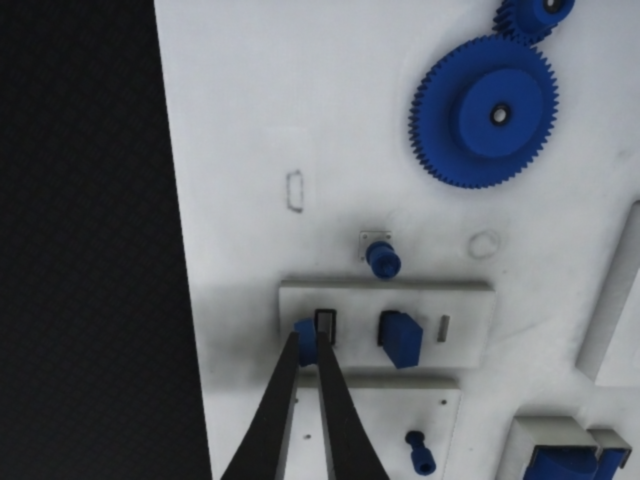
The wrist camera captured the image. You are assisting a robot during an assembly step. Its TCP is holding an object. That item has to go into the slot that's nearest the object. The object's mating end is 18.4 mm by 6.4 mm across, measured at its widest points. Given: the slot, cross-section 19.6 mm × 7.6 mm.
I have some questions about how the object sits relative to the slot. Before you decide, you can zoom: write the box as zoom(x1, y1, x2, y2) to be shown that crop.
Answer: zoom(250, 300, 360, 410)
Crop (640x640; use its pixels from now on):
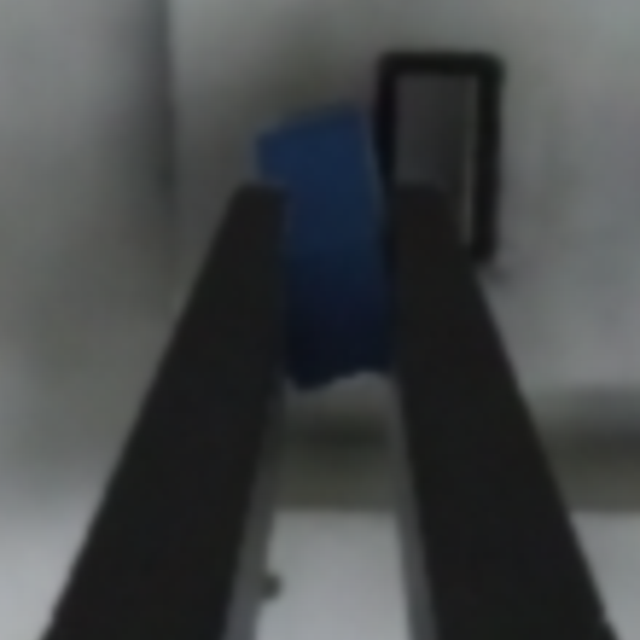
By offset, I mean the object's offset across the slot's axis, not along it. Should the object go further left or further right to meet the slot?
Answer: right
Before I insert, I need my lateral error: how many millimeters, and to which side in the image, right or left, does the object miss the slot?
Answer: 8.6 mm, left
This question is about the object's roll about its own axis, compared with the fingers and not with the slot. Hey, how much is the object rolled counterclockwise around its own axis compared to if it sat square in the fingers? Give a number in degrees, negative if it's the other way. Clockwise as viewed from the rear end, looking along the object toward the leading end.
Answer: +14.6
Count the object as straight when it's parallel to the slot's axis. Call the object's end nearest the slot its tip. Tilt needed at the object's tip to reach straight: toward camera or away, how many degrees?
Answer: Toward, 19.6°
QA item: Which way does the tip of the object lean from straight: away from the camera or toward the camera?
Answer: The tip leans 19.6° away from the camera.
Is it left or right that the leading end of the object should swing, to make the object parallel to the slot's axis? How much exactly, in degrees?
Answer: 0.9° right
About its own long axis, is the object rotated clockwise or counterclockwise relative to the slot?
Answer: Counterclockwise
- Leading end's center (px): (341, 207)
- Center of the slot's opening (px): (434, 164)
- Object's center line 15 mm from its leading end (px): (338, 262)
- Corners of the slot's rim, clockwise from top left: (396, 73), (478, 74), (470, 252), (391, 251)
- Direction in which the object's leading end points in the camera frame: [-0.03, 0.04, 1.00]
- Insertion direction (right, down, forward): [-0.01, -0.30, 0.95]
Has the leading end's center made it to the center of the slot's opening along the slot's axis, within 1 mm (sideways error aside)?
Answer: No
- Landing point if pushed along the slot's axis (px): (343, 161)
